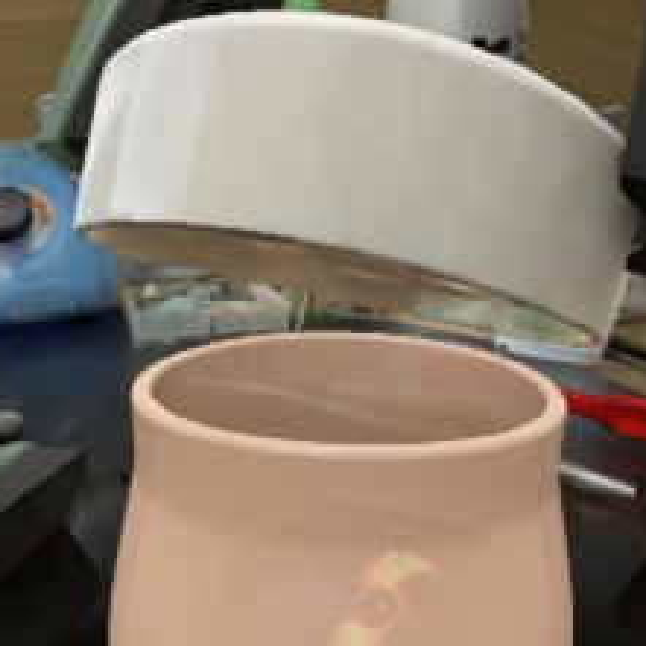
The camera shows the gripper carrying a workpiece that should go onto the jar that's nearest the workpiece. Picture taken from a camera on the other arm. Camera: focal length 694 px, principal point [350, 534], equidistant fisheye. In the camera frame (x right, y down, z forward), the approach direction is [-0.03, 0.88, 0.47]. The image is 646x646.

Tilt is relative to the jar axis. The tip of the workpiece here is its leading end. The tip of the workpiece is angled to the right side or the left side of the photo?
It is angled to the left side.
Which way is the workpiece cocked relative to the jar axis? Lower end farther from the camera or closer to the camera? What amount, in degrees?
closer, 12°
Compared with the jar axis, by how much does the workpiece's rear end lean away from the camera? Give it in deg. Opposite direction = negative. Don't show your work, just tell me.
12
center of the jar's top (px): [349, 374]
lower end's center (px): [338, 285]
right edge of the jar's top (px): [561, 385]
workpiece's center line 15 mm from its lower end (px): [368, 155]
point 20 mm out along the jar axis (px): [356, 199]
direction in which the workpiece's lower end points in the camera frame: [-0.21, 0.94, 0.26]
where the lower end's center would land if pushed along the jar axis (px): [335, 379]
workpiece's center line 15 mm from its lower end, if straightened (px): [342, 147]
